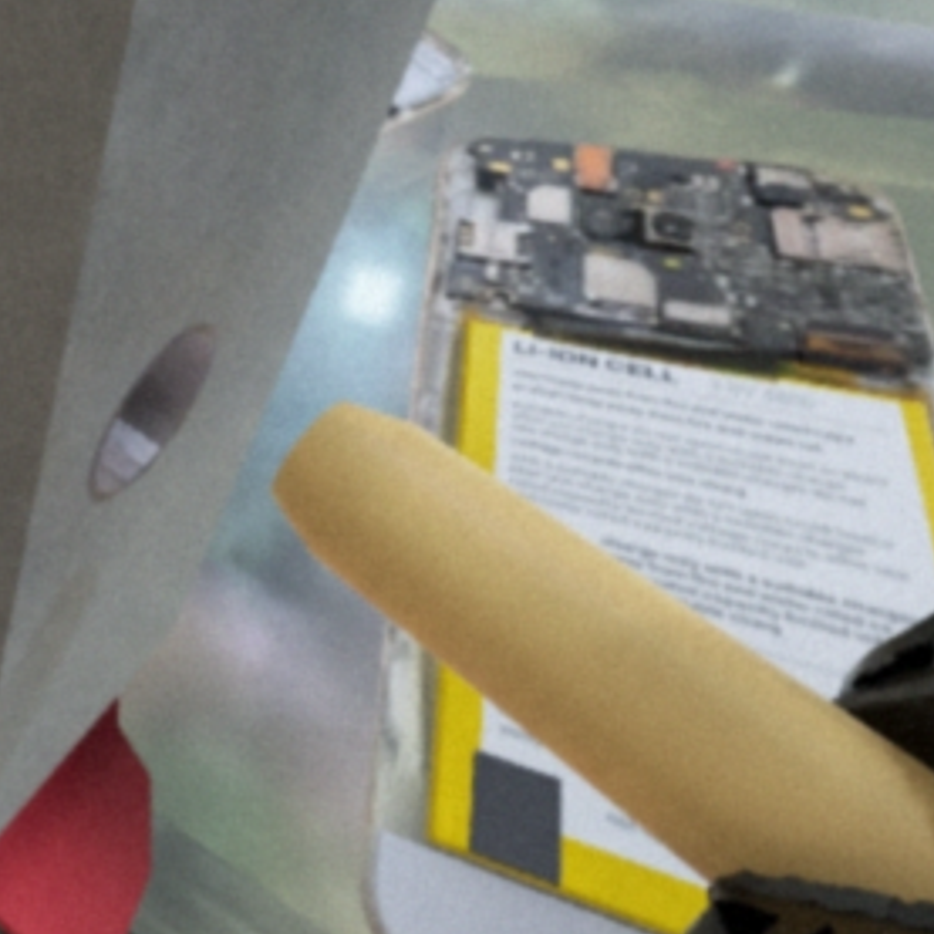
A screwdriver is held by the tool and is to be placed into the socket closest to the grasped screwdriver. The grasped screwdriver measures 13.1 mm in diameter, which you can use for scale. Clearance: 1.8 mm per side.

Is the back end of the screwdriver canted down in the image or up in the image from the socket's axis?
Down
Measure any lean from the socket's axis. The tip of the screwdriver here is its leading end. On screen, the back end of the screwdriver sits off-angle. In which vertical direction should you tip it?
Up
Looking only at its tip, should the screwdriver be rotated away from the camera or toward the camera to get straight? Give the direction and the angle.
Toward the camera, 6°
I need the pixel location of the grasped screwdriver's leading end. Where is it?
(310, 449)
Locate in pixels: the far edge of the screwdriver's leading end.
(321, 460)
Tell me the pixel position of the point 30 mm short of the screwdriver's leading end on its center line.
(733, 764)
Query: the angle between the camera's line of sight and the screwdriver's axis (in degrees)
77°
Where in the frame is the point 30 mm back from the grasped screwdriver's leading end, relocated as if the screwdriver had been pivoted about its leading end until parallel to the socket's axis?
(744, 722)
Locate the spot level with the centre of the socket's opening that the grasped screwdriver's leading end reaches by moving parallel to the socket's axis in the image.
(185, 371)
